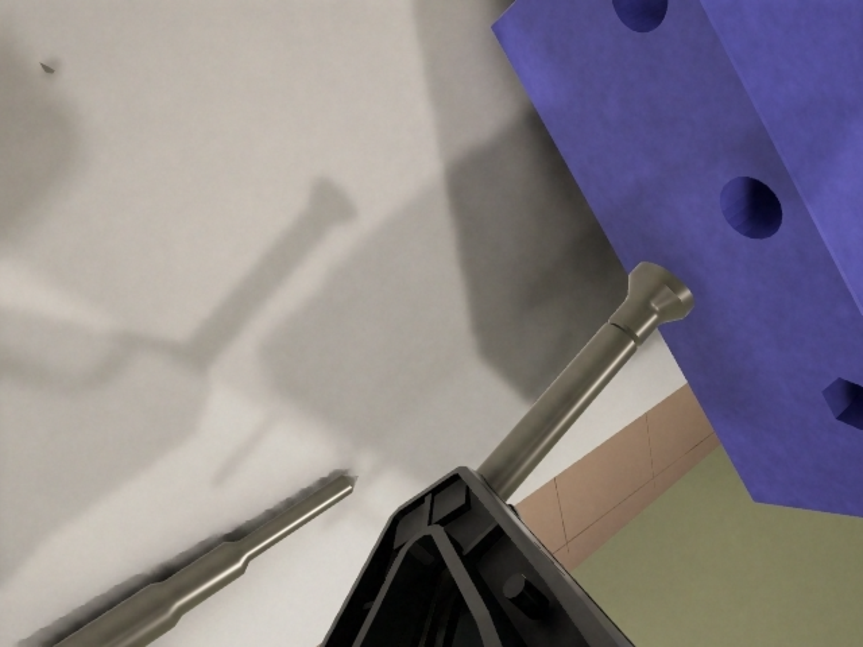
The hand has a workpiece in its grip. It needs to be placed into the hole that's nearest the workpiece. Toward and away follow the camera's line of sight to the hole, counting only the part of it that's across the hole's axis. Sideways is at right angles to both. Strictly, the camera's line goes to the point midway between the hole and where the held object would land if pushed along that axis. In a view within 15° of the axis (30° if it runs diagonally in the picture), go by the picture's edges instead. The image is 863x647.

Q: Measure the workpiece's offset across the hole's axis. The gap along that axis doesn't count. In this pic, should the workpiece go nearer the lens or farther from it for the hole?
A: Farther
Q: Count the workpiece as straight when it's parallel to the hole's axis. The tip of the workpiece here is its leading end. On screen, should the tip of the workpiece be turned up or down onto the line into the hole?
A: down
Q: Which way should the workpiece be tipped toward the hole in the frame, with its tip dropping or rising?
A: dropping
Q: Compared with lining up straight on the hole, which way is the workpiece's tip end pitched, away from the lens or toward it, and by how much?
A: Toward the lens, 15°
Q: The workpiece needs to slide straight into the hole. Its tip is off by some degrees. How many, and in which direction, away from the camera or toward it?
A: 15 degrees, toward the camera.
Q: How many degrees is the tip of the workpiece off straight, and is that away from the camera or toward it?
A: 15°, toward the camera
